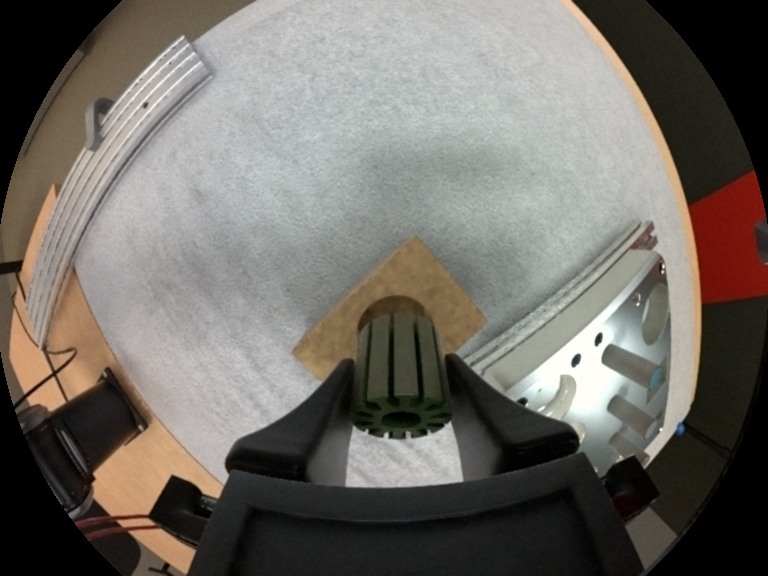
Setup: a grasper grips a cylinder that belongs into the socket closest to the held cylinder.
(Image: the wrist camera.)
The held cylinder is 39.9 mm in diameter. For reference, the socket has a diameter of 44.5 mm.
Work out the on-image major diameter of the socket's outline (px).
79 px

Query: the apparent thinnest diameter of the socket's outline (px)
74 px

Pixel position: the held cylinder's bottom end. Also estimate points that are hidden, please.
(399, 342)

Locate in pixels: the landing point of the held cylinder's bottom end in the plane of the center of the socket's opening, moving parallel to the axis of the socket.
(395, 331)

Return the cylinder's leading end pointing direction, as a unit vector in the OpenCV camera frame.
[0.02, -0.57, 0.82]

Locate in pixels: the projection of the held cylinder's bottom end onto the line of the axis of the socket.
(400, 346)

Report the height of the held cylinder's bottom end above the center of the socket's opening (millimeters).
19 mm

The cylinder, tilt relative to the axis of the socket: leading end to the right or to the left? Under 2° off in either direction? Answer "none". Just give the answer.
right

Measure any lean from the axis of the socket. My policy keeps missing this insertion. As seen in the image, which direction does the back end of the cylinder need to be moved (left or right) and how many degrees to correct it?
Right, 13 degrees

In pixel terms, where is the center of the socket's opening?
(396, 334)

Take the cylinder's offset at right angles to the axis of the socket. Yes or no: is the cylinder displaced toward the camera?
Yes

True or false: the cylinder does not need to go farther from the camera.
False

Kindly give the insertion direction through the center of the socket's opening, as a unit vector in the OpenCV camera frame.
[-0.07, -0.15, 0.99]

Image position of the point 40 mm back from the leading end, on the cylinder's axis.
(401, 415)

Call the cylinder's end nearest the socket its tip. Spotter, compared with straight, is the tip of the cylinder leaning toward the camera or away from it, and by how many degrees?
Toward the camera, 24°

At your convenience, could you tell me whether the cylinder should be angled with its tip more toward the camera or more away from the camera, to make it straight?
Away

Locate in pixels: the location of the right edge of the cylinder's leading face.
(439, 335)
